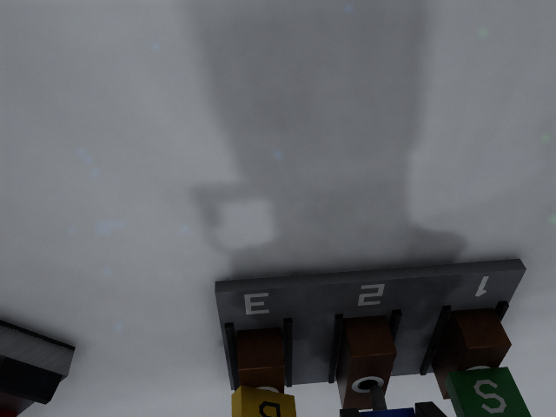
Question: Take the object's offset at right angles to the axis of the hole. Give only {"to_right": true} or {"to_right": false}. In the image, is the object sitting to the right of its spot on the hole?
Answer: {"to_right": true}
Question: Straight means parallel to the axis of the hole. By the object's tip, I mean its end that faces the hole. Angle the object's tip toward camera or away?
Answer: away
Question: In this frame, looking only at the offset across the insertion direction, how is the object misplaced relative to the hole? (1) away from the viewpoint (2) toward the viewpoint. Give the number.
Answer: 1
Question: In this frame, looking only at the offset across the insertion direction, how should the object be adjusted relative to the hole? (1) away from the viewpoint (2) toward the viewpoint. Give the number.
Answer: 2
